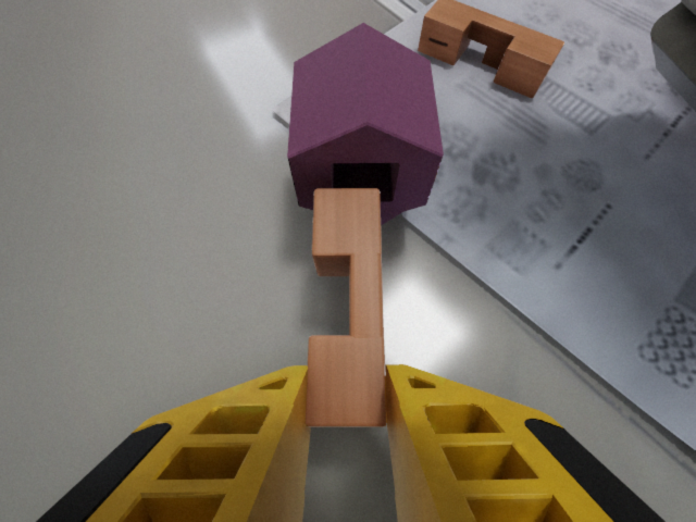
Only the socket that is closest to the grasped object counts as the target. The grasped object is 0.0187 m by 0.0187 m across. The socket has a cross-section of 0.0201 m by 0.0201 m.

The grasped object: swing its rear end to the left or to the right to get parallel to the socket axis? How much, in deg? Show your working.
Leading end at (347, 203)
50 mm back along its center line: (346, 374)
If it were straight, that would be at (349, 373)
The difference has a component of 2.9 px to the left
At about 3.93 px/mm, that's 2.9 / 3.93 = 0.7 mm
Its rear end leans asin(0.7 / 50) = 1° that way, so its leading end points to the right
Answer: Right, 1°

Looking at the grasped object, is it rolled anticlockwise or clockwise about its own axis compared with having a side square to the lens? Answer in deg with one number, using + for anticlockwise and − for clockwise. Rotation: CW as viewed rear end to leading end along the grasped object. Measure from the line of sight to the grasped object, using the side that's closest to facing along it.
+1

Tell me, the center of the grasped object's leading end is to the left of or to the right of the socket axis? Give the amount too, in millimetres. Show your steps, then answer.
Leading end at (347, 203), socket at (363, 184)
Gap along the axis ≈ 6.7 mm
Pushed straight in, it lands at (347, 185)
Its miss has a component of 16.8 px to the left
Scale that way ≈ 3.21 px/mm
Offset = 16.8 / 3.21 = 5.2 mm
Answer: Left, 5.2 mm

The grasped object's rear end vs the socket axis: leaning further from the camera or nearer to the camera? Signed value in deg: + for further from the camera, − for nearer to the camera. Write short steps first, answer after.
If it were straight, the grasped object would be seen about 57° from end-on
It's seen about 61° from end-on
Its rear end leans 61 - 57 = 4° further from the camera, so its leading end points nearer to the camera
Answer: +4

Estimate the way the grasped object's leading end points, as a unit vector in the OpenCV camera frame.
[0.00, -0.94, 0.35]

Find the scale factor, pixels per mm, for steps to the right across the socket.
3.2

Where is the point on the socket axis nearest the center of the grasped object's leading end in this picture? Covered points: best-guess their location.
(364, 202)
